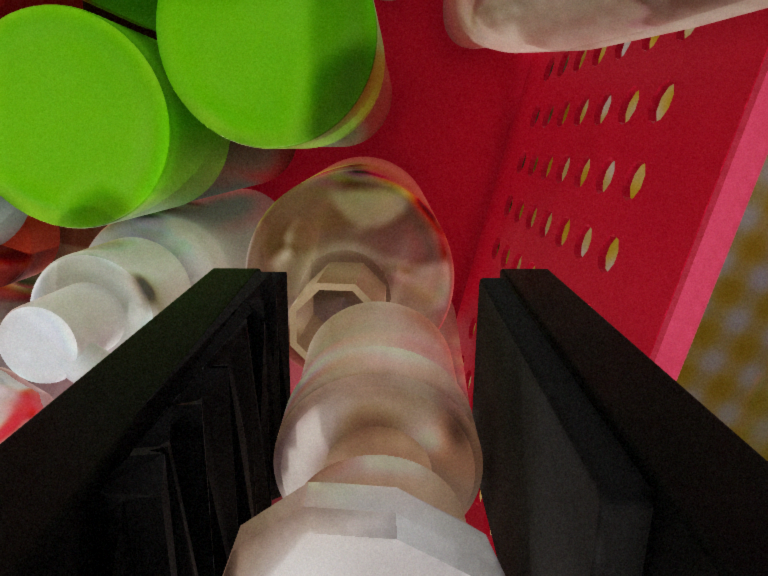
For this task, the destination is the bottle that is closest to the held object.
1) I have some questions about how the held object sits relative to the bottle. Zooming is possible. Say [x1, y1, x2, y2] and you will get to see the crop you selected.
[150, 116, 610, 576]
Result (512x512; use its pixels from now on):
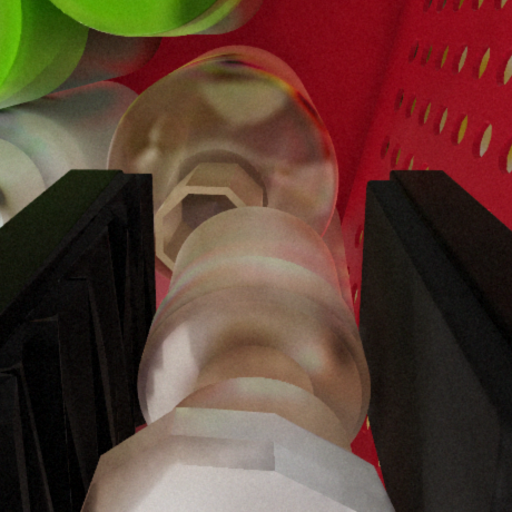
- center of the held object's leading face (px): [254, 283]
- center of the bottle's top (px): [206, 237]
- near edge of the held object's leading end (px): [275, 208]
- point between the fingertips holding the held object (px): [256, 279]
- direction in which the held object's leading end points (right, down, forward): [0.02, -0.31, 0.95]
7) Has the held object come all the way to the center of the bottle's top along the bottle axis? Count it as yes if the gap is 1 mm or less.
no
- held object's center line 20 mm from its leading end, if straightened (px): [246, 351]
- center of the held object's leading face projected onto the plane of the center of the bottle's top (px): [261, 233]
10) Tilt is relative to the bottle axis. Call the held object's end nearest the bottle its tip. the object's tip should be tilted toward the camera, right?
no
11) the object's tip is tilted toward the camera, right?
yes
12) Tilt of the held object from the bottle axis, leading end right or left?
left
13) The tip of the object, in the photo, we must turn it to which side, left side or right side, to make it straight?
right
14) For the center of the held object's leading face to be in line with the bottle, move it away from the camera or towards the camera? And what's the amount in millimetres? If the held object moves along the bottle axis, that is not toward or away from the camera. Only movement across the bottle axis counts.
3.2 mm away
